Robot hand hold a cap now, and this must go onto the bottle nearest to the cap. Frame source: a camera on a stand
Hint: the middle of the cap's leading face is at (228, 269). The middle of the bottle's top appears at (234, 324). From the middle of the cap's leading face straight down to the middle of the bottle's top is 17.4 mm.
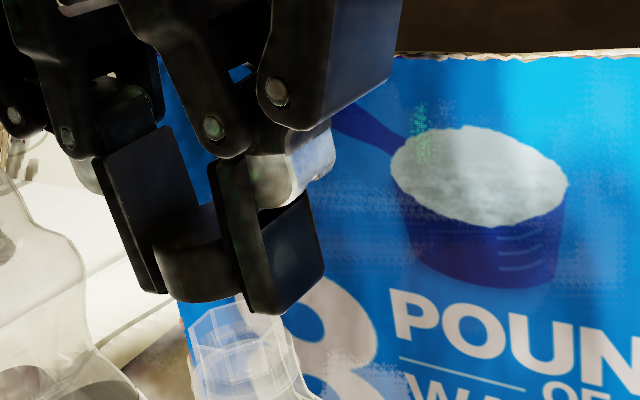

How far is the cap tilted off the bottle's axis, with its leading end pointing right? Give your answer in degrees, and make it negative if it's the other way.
6.7
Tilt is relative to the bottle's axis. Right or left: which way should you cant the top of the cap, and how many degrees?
Right, 6.7 degrees
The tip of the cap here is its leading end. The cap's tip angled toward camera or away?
toward
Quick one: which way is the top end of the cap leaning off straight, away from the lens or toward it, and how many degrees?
Away from the lens, 2.3°
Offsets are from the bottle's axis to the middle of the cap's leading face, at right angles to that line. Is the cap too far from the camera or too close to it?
Too close to the camera, by 4 mm.
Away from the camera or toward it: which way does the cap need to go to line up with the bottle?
away
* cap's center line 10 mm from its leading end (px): (214, 232)
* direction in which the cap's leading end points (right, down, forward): [0.27, 0.89, 0.36]
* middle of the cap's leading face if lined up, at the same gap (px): (220, 264)
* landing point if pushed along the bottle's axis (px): (241, 329)
